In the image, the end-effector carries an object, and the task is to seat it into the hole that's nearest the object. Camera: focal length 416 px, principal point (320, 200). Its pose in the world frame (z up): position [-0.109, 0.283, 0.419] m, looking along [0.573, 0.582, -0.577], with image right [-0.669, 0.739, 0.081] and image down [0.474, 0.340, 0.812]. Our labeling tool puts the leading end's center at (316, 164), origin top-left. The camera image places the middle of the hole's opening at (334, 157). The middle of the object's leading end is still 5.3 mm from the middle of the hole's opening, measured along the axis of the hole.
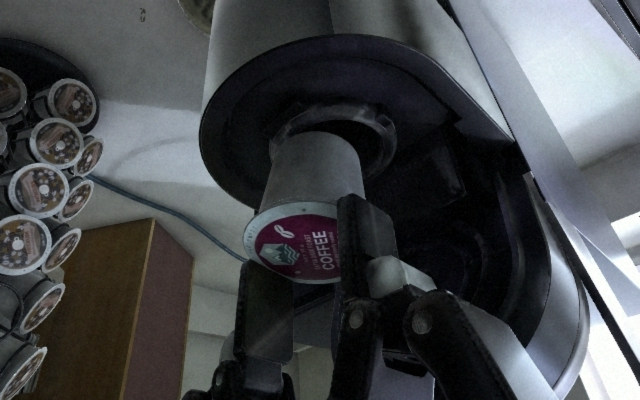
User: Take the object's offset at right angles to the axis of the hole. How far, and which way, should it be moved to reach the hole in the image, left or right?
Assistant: 8.0 mm right
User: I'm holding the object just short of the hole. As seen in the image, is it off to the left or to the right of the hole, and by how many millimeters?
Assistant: To the left, 8.0 mm
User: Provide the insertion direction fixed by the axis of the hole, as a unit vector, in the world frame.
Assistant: [0.00, 0.00, -1.00]
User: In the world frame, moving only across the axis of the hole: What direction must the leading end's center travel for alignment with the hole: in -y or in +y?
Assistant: +y
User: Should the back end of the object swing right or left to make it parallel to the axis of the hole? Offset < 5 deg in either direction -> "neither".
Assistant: Right
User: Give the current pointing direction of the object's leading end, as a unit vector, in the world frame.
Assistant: [0.01, 0.17, -0.98]
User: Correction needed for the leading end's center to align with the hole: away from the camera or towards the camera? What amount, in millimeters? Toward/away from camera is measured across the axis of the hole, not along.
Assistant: Away, 3.2 mm
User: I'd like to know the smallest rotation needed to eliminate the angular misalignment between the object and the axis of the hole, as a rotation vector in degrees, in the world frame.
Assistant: [-10, 1, 0]
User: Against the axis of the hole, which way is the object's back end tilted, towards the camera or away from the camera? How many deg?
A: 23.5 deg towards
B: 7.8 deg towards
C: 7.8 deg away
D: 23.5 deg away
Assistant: B
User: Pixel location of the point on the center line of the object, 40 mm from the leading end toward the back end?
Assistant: (312, 237)
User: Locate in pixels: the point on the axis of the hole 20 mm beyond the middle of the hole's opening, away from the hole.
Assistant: (339, 193)
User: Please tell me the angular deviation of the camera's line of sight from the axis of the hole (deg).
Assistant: 49.2 deg
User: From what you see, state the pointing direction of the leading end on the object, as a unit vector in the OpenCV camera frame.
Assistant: [0.04, -0.74, 0.68]
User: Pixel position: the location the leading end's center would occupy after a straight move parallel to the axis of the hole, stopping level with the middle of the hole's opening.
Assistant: (315, 155)
